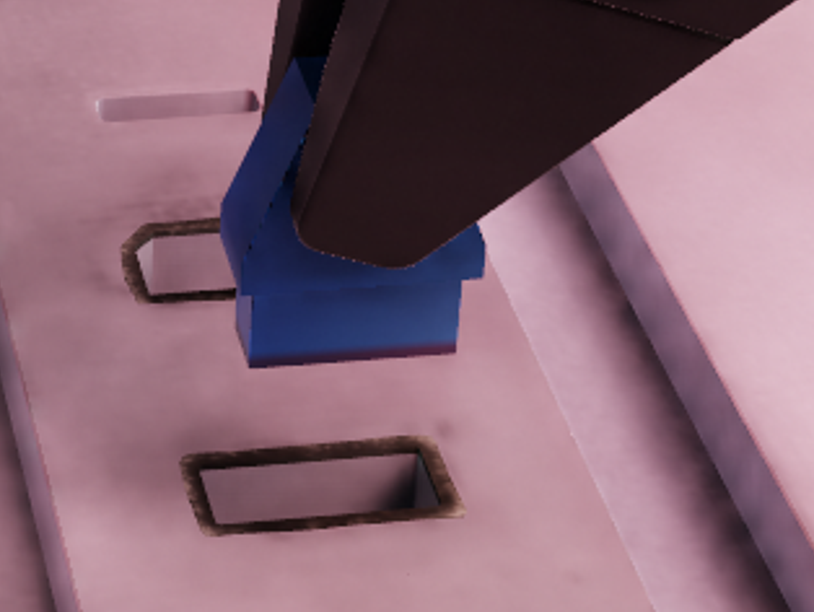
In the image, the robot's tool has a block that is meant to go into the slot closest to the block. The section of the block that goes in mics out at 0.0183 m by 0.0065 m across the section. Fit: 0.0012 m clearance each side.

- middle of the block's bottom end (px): (344, 339)
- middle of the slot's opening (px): (319, 485)
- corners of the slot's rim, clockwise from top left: (196, 464), (419, 446), (444, 506), (215, 526)
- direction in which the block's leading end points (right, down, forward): [0.00, 0.86, 0.50]
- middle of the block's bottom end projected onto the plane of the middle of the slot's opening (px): (333, 497)
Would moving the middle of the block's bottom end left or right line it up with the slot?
left
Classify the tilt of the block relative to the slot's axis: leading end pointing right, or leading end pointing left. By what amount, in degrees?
0°
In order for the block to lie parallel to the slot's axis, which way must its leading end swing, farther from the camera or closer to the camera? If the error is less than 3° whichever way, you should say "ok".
ok
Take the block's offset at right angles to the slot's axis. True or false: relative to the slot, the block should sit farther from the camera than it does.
True
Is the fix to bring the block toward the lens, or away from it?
Away from the lens, 1.6 mm.
